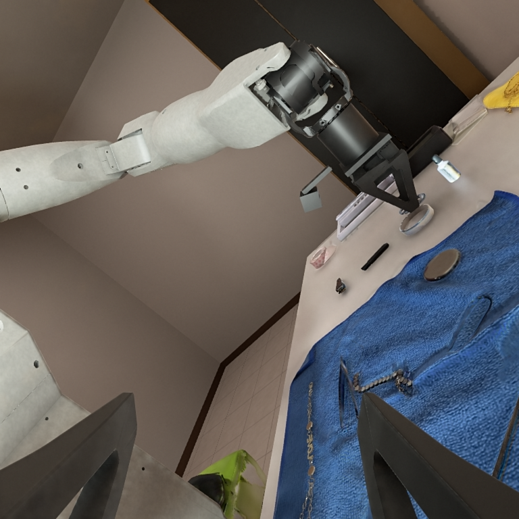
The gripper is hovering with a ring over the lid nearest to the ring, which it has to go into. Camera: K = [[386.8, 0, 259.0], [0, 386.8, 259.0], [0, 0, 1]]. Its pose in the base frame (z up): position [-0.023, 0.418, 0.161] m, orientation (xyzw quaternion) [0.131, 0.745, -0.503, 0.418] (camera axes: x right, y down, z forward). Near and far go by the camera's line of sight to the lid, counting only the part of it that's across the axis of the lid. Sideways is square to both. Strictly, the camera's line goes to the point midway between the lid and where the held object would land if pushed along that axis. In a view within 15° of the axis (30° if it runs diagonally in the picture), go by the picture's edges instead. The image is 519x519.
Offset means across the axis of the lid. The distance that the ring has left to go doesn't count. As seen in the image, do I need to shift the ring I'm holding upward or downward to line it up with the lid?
downward

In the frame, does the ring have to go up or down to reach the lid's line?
It has to go down in the frame.

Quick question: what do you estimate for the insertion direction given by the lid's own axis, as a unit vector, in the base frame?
[0.00, 0.00, -1.00]

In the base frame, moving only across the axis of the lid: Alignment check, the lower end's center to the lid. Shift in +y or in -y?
+y

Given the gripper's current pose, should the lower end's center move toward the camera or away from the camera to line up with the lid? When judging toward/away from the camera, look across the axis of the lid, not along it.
toward

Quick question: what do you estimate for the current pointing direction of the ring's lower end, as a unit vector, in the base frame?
[0.07, 0.02, -1.00]

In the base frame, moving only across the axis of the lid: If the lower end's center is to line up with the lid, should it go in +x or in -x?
+x

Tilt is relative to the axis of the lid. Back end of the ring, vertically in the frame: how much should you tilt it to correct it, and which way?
4°, down

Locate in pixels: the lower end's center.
[412, 205]

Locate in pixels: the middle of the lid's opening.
[413, 217]

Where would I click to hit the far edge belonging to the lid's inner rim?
[409, 213]

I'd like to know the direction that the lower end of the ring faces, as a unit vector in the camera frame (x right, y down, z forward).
[0.71, 0.69, 0.16]

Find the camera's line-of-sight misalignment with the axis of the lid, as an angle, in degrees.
70 degrees

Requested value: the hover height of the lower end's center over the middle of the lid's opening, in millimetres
8.6 mm

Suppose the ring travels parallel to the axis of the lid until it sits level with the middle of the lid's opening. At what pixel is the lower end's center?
[417, 209]
